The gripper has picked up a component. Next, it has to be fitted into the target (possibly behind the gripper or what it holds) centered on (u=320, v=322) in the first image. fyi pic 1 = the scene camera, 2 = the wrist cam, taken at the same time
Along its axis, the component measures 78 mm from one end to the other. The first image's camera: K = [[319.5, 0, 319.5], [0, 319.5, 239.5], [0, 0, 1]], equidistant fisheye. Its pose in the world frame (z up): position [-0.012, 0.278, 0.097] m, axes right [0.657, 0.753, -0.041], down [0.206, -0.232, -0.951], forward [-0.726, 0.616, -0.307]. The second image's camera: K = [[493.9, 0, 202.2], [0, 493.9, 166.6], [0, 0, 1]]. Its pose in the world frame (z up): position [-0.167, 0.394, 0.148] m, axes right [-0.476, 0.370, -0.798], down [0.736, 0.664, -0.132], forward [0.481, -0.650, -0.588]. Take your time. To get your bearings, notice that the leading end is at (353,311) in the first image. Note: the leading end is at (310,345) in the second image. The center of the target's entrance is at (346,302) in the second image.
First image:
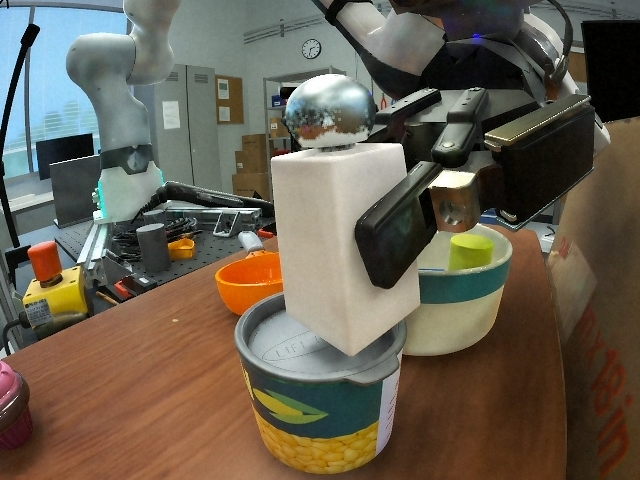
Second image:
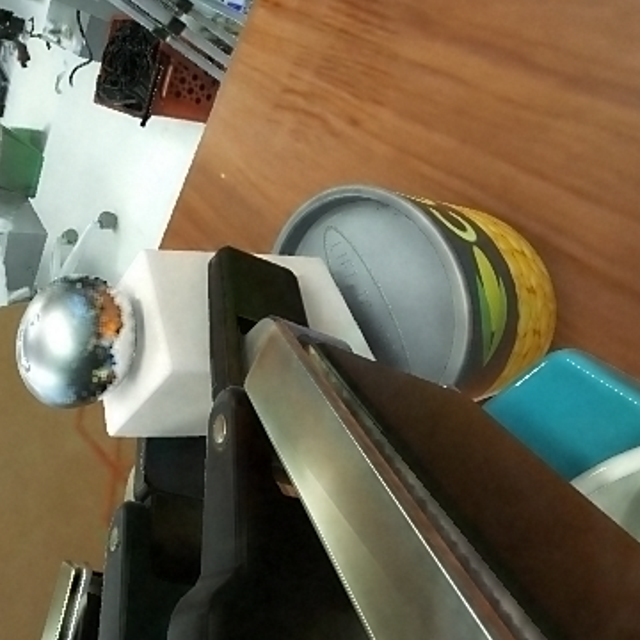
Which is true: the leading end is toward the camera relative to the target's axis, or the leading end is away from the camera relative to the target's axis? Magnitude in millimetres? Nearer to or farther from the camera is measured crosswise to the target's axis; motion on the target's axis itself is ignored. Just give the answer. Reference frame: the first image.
5.8 mm toward
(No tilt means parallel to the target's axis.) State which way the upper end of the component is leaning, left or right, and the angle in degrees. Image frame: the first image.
Left, 4.9 degrees
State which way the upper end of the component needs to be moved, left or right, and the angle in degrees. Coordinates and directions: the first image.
Right, 4.9 degrees
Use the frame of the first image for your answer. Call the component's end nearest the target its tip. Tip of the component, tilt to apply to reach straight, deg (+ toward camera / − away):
4.0°
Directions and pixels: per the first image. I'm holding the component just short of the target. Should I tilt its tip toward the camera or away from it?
Toward the camera.
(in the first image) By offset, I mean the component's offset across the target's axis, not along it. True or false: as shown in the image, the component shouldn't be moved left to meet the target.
False
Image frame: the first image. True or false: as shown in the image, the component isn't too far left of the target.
True
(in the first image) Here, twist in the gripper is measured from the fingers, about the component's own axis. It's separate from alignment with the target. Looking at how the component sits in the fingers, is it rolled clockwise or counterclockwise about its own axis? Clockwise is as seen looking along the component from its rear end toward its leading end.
clockwise
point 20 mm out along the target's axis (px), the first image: (317,275)
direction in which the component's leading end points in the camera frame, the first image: [0.13, 0.92, 0.37]
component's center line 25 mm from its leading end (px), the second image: (238,343)
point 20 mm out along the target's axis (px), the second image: (297,304)
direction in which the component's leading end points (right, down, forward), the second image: [0.83, 0.21, 0.52]
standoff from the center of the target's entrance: 8.0 mm
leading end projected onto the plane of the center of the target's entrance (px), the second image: (329,343)
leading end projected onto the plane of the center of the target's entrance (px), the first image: (352,330)
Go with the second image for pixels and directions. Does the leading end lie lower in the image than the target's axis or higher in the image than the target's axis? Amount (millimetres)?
10.6 mm lower
